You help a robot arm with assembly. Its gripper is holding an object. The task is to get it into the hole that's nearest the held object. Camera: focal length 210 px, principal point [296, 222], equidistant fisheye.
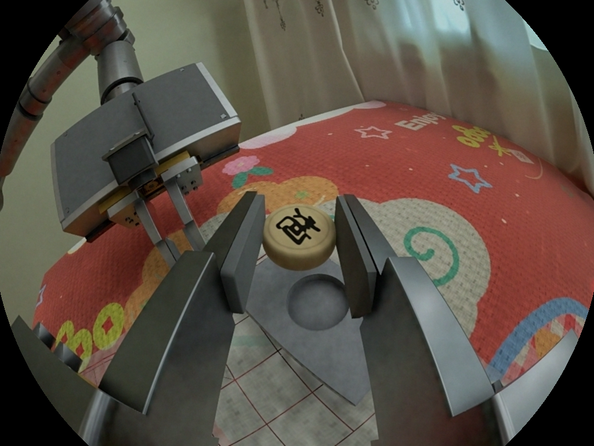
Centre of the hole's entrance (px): [317, 300]
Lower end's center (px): [298, 245]
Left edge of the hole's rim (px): [285, 305]
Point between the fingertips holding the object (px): [299, 211]
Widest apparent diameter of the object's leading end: 67 px
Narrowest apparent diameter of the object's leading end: 51 px
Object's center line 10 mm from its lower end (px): [299, 227]
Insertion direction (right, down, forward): [0.14, 0.73, 0.67]
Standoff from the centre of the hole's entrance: 25.8 mm
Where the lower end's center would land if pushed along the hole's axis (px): [305, 278]
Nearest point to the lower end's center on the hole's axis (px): [313, 269]

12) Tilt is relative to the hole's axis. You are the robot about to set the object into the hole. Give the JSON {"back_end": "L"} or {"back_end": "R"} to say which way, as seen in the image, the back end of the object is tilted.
{"back_end": "R"}

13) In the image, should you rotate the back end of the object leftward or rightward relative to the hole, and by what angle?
Leftward, 8°

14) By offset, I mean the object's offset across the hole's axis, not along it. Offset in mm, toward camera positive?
-12.9 mm

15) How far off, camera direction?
12.9 mm too far from the camera.
